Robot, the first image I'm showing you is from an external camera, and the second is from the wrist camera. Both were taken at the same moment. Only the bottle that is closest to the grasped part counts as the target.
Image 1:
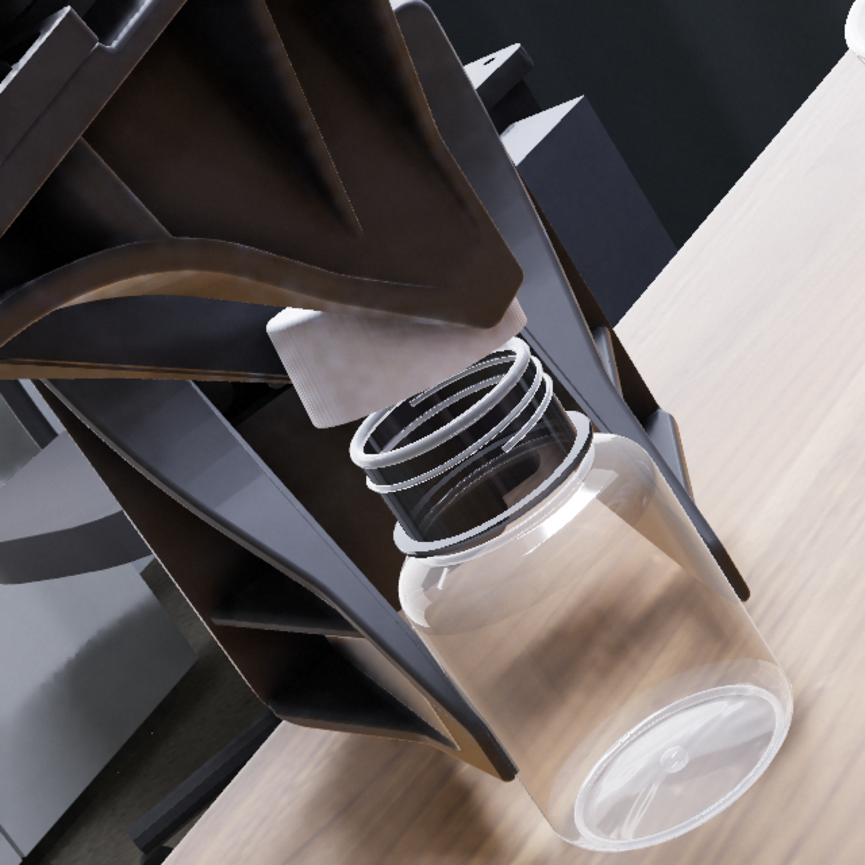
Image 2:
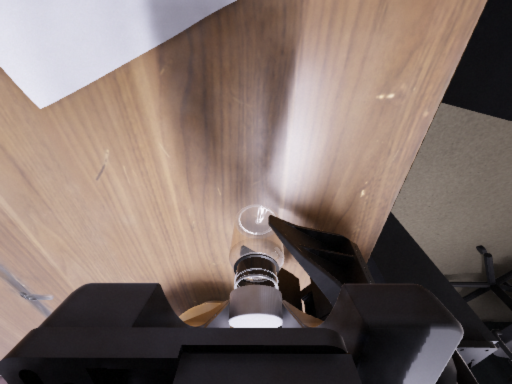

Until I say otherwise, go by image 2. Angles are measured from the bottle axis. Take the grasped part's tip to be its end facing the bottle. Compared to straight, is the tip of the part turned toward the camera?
Yes
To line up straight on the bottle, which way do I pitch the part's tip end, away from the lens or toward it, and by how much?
Away from the lens, 10°
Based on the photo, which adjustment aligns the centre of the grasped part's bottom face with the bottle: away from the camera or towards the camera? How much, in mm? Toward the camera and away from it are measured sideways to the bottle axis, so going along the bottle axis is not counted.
Towards, 0.4 mm
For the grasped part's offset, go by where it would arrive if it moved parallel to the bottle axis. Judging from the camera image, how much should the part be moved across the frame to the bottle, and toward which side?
0.7 mm toward the left
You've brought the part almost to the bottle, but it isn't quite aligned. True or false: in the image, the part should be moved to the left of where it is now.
True
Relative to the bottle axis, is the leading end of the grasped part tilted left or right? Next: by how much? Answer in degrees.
Left, 1°
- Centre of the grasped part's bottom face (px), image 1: (420, 375)
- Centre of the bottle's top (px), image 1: (435, 395)
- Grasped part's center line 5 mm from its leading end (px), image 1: (406, 347)
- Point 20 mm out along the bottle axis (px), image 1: (367, 291)
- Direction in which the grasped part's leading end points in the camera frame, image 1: [0.44, 0.88, 0.17]
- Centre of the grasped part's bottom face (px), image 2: (256, 295)
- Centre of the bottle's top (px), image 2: (256, 289)
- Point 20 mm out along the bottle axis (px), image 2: (255, 318)
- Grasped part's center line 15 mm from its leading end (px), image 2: (257, 318)
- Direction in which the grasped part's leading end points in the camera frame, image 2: [-0.01, -0.69, 0.73]
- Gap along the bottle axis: 3.8 mm
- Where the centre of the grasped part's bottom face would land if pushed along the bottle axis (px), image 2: (257, 290)
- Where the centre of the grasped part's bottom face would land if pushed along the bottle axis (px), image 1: (433, 395)
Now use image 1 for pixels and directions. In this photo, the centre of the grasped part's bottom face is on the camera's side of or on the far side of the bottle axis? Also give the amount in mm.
Far side, 0.7 mm
